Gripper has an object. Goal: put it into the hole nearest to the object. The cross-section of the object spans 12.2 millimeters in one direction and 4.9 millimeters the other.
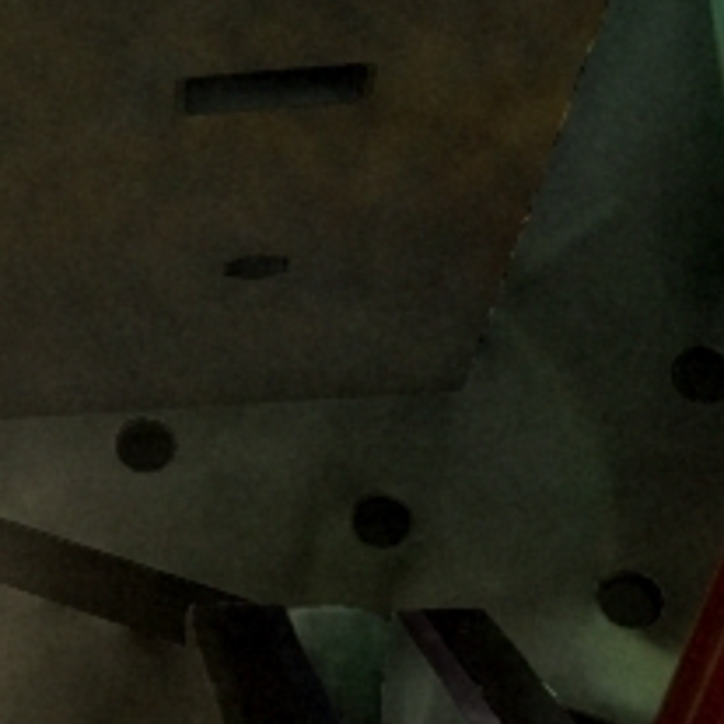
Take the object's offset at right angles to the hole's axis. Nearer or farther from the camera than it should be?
farther
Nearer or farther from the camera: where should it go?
nearer
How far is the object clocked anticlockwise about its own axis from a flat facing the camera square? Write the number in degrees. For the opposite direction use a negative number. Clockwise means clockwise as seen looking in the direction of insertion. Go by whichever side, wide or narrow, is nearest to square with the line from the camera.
-15.9
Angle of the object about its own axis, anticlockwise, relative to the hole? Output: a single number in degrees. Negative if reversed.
-11.6
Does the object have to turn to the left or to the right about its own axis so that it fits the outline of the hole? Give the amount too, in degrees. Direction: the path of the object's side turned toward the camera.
left, 11.6°
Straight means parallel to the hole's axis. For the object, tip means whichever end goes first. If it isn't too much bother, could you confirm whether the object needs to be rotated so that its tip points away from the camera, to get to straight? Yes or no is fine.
Yes
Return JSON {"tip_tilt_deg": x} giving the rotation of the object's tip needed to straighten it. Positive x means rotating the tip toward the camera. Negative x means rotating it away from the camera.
{"tip_tilt_deg": -3.0}
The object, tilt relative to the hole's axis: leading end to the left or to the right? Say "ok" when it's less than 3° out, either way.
ok
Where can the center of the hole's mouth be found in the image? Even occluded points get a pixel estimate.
(274, 89)
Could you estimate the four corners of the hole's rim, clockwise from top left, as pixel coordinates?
(184, 78), (368, 63), (361, 101), (183, 115)
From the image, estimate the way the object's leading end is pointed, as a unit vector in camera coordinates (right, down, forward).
[-0.02, -0.97, 0.23]
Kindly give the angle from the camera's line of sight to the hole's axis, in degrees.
64.1°
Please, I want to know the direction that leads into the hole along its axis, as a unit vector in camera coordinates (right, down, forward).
[-0.02, -0.96, 0.28]
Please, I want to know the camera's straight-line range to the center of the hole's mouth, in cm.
18.3 cm
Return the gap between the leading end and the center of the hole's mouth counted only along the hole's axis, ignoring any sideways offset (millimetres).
38.2 mm
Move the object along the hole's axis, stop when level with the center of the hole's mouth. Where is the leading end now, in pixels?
(275, 146)
